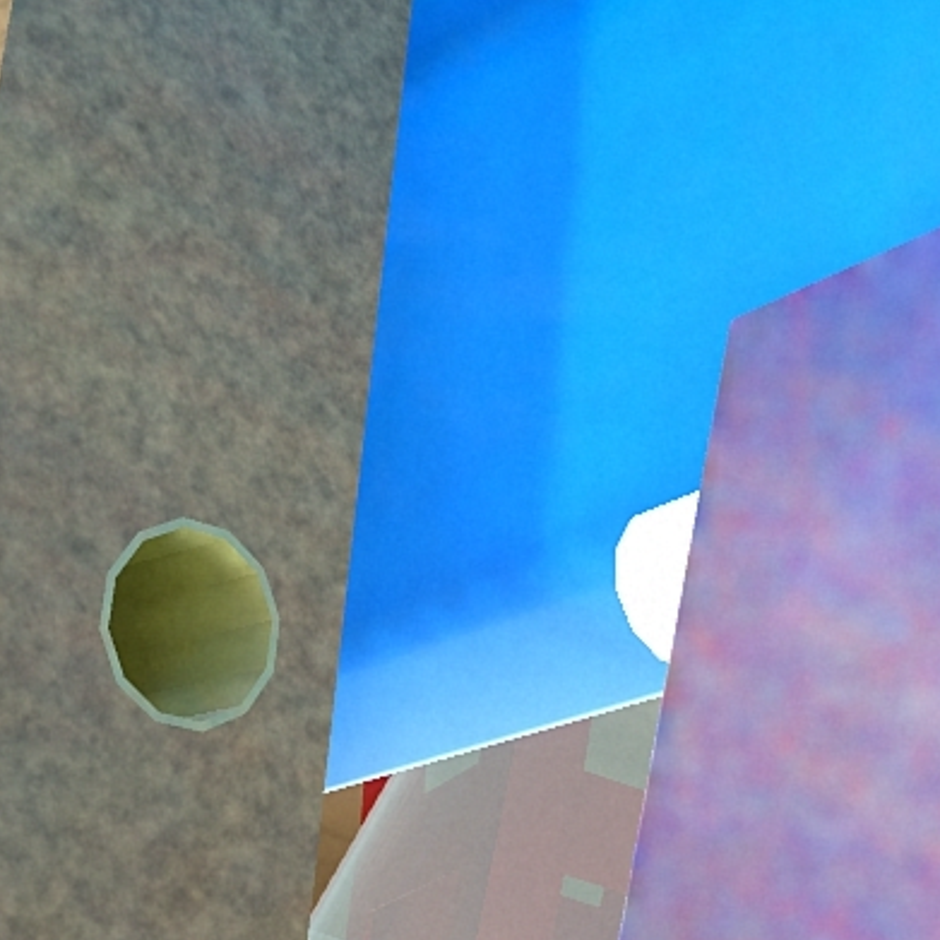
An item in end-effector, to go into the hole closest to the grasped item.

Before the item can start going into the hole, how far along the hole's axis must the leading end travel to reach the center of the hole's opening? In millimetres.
23.3 mm

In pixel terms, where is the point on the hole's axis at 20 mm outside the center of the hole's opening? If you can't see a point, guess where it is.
(517, 544)

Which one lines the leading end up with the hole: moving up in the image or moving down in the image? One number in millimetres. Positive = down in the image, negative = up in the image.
-2.9

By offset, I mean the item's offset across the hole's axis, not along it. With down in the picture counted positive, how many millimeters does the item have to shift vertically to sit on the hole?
-2.9 mm

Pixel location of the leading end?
(675, 587)

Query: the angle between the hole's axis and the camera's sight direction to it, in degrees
37 degrees

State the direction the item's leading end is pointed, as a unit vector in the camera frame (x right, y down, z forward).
[-0.76, 0.32, 0.56]

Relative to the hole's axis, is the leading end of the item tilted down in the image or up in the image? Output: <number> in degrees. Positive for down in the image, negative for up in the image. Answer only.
6

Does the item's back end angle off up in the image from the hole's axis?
yes

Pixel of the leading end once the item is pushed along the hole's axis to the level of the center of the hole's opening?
(289, 671)

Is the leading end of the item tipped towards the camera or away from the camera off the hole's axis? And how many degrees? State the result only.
towards, 1 degree

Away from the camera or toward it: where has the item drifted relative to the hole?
Away from it

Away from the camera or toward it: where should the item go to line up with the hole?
Toward it

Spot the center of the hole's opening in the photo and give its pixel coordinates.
(192, 623)
